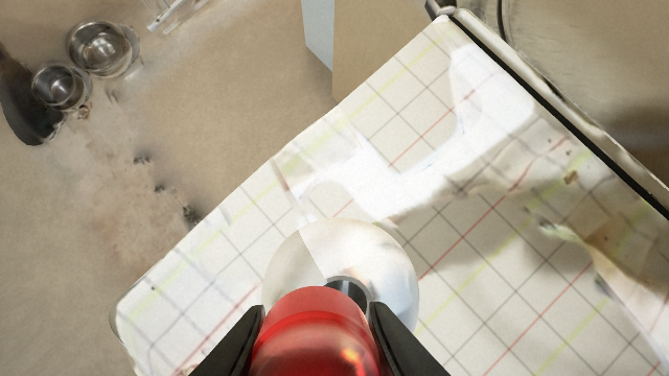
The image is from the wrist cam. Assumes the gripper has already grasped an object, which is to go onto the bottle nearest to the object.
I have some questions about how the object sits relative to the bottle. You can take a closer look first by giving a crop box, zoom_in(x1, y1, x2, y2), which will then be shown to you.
zoom_in(190, 166, 400, 376)
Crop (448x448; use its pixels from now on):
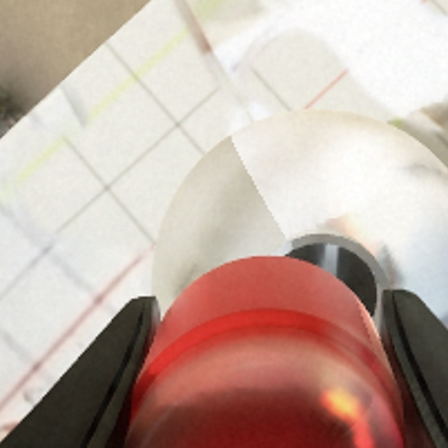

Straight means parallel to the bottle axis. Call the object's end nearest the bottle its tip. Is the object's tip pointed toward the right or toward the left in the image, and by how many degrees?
Toward the left, 3°

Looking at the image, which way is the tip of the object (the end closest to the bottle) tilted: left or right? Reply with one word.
left

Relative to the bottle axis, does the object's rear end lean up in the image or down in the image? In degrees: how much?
Down, 10°

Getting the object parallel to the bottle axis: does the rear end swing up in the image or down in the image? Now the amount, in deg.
Up, 10°

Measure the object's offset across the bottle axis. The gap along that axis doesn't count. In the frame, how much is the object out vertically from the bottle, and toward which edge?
3.5 mm, toward the bottom edge

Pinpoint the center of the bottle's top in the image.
(321, 307)

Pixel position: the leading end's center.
(266, 367)

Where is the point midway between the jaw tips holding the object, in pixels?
(266, 340)

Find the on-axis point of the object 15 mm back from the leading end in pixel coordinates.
(266, 425)

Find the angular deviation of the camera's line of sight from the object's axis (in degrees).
22°

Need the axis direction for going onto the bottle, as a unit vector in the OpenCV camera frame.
[0.01, 0.18, 0.98]

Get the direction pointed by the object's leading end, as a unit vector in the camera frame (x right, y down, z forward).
[-0.05, 0.02, 1.00]

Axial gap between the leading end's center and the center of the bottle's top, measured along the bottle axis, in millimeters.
Unclear from nearly end-on: about 23 to 37 mm. A side view would help.

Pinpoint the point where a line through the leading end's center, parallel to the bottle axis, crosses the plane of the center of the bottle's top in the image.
(277, 330)

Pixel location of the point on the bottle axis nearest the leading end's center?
(322, 336)
